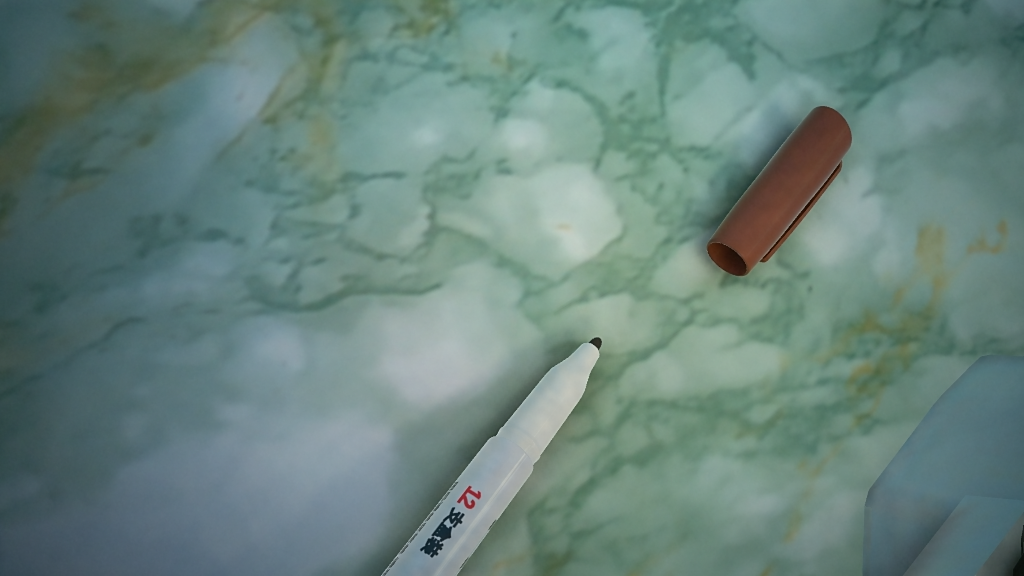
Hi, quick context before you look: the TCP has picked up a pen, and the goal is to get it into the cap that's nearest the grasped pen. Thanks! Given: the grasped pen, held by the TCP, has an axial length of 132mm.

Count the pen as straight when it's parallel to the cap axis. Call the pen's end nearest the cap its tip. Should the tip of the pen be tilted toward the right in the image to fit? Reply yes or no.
yes
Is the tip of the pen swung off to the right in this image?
No.
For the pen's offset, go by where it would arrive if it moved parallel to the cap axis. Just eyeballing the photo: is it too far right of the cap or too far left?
It's too far left.
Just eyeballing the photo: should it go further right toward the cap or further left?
It should go further right.
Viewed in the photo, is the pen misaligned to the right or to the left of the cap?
Left
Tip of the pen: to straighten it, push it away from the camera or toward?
Toward
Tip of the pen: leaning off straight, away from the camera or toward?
Away
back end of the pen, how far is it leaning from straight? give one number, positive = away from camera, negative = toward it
-12.6°
